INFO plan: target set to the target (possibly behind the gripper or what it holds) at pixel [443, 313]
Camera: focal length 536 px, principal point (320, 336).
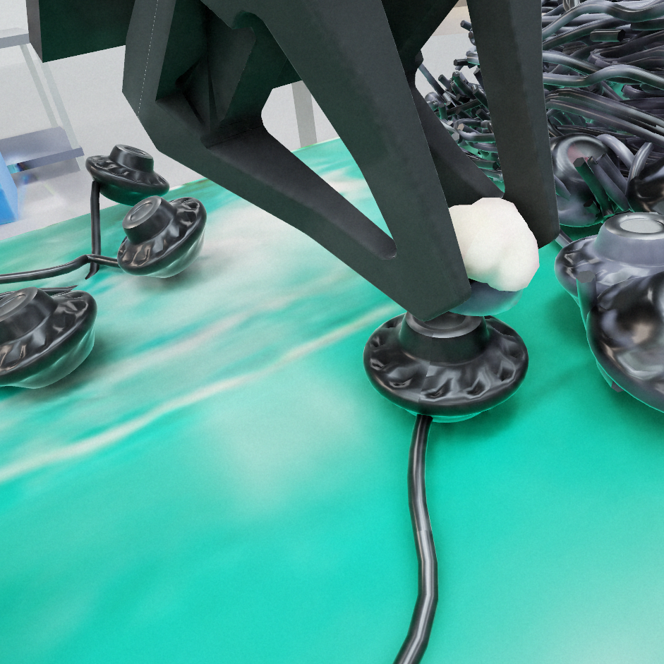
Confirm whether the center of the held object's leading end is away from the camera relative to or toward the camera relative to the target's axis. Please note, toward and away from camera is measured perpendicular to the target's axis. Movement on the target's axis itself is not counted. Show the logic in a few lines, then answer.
Lower end at (466, 281), target at (443, 313)
Gap along the axis ≈ 8.2 mm
Pushed straight on, it lands at (465, 310)
Its miss has a component of 3.1 px away from the camera
Scale that way ≈ 2.29 px/mm
Offset = 3.1 / 2.29 = 1.4 mm
=> away
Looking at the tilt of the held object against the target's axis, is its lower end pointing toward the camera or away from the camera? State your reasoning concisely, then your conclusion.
If it were straight, the held object would be seen about 60° from end-on
It's seen about 55° from end-on
Its top leans 60 - 55 = 5° toward the camera, so its lower end points away from the camera
=> away
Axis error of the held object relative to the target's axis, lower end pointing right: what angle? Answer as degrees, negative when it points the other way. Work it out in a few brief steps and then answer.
Lower end at (466, 281)
10 mm back along its center line: (475, 244)
If it were straight, that would be at (468, 241)
The difference has a component of 7.4 px right
At about 4.73 px/mm, that's 7.4 / 4.73 = 1.6 mm
Its top leans asin(1.6 / 10) = 9° that way, so its lower end points left
=> -9
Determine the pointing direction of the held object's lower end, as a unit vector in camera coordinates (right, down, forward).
[-0.01, 0.74, 0.68]
